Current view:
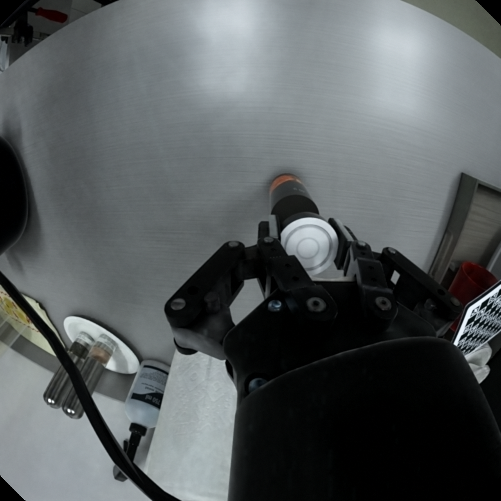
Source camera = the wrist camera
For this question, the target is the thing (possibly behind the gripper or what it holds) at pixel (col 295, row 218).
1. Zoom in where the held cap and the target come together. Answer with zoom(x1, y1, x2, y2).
zoom(240, 160, 370, 290)
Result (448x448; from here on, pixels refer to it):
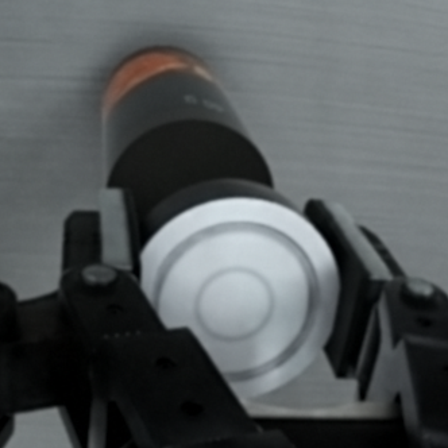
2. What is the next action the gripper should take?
Tilt the held cap's tail end 3° to the left and 5° further from the camera, pivoting on its leading end. Move the held cap 2.5 mm to the left and 2.4 mm nearer to the camera. Then guide it straight on.
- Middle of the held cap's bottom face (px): [223, 278]
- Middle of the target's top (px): [190, 201]
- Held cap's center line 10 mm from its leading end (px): [232, 299]
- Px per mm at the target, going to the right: 4.2
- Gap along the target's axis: 34.9 mm
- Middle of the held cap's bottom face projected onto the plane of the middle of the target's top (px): [203, 207]
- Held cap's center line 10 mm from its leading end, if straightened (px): [231, 303]
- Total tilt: 6°
